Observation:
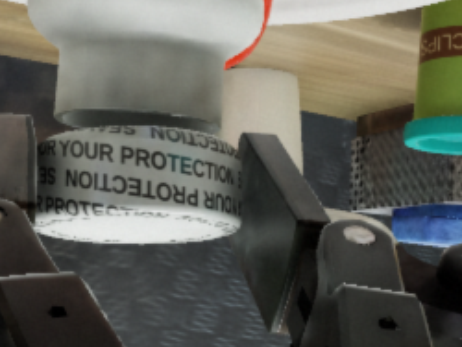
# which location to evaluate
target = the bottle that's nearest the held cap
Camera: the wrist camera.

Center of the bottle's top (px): [137, 124]
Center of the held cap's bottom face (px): [135, 150]
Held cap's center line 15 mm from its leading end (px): [134, 229]
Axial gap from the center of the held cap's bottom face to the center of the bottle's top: 5.2 mm
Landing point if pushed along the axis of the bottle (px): [137, 122]
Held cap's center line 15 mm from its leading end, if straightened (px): [128, 229]
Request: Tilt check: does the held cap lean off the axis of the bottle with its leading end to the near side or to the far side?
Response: Far side
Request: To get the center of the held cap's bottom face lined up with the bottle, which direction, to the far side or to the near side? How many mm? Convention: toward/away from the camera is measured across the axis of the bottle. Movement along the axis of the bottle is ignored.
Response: Can't tell exactly from this view: somewhere between 5.0 mm to the near side and 5.0 mm to the far side. A closer look or another angle would help.
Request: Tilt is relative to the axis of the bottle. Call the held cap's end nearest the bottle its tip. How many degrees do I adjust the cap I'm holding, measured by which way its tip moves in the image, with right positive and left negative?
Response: 4°
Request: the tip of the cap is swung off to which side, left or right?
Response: left
